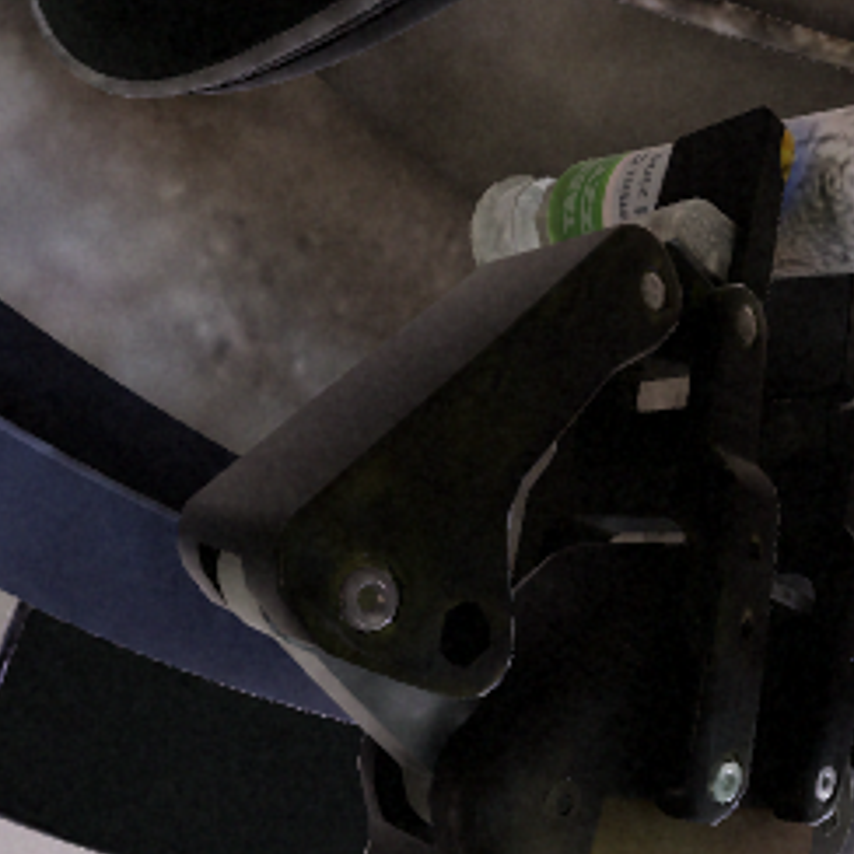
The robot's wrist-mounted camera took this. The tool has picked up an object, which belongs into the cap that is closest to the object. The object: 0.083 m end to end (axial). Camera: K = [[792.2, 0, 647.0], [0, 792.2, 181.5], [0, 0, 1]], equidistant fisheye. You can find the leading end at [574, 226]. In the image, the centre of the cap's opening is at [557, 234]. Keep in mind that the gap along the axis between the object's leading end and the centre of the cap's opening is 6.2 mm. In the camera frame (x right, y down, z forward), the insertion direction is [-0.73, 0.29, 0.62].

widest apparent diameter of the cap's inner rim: 113 px
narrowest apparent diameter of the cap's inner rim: 81 px
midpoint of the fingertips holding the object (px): [776, 184]
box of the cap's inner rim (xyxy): [513, 180, 597, 289]
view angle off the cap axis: 44°
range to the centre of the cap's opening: 19.0 cm
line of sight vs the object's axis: 41°
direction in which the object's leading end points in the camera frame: [-0.71, 0.12, 0.69]
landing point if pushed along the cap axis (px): [556, 232]
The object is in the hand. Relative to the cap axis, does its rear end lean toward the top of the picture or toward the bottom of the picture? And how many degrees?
down, 9°
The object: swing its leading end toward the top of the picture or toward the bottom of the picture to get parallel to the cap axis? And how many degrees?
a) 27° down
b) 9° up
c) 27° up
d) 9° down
d
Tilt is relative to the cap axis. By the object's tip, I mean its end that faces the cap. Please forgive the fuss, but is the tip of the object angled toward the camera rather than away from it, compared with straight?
No
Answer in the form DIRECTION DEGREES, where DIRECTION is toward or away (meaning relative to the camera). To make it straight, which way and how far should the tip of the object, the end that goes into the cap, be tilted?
toward 6
